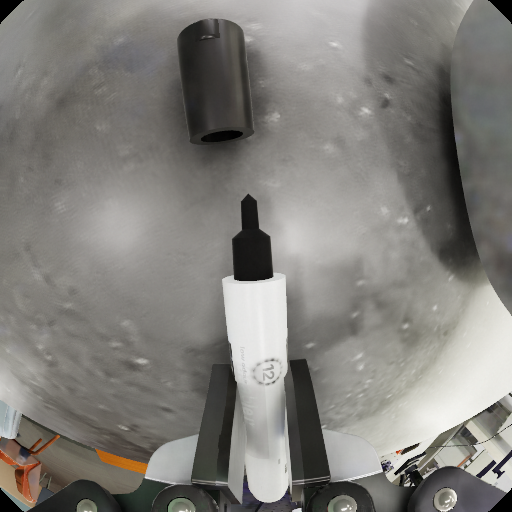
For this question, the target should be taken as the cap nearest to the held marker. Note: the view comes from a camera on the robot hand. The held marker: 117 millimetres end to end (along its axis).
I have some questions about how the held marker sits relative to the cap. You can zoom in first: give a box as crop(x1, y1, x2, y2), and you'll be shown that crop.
crop(120, 70, 410, 360)
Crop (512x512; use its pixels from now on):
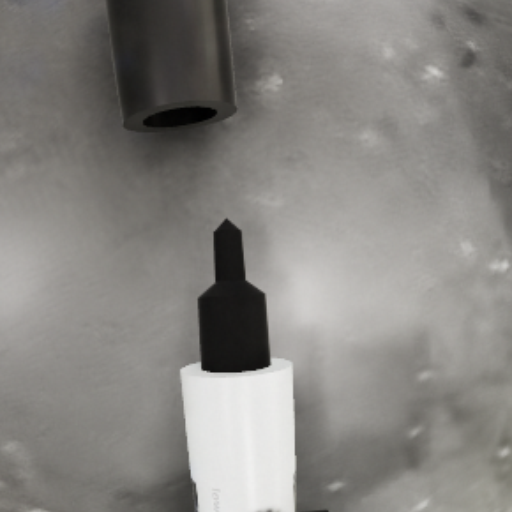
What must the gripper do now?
Tilt the held marker's tail end 4° right and 10° farther from the camera, pivoting on its leading end. Move the held marker 4.6 mm left. Then guide it straight in.
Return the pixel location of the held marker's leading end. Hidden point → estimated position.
(226, 217)
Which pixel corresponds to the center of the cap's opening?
(180, 117)
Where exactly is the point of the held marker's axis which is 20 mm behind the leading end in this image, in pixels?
(235, 359)
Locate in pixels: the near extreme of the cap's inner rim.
(177, 107)
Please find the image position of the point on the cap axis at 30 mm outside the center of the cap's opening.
(209, 324)
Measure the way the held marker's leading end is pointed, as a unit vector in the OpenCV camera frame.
[-0.06, -0.99, -0.08]
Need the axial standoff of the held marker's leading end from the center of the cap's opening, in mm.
15.2
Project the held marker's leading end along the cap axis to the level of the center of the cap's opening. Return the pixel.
(212, 113)
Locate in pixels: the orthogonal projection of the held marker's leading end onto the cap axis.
(194, 222)
